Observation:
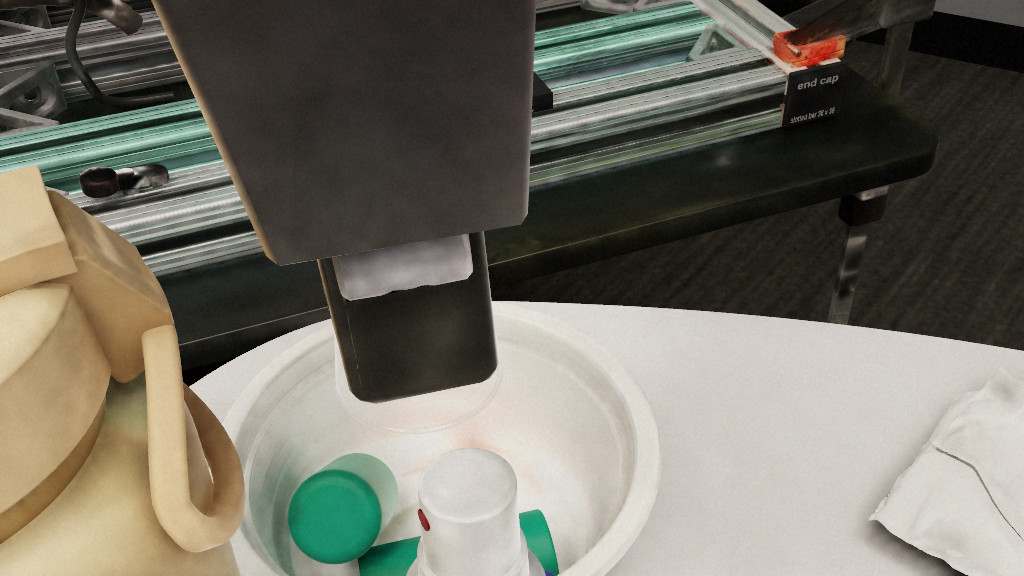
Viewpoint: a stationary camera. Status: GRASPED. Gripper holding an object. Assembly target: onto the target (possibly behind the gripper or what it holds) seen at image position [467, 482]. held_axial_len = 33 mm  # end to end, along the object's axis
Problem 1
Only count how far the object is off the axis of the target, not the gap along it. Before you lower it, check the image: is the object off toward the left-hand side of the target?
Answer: Yes
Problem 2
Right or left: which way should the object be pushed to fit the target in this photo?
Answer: It should be pushed to the right.
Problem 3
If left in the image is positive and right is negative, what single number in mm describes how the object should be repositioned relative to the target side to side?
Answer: -6 mm
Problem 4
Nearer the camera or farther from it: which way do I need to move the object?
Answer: Nearer the camera.
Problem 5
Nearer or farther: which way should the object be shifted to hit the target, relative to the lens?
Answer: Nearer
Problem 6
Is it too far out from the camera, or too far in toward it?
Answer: Too far out from the camera, 3 mm.
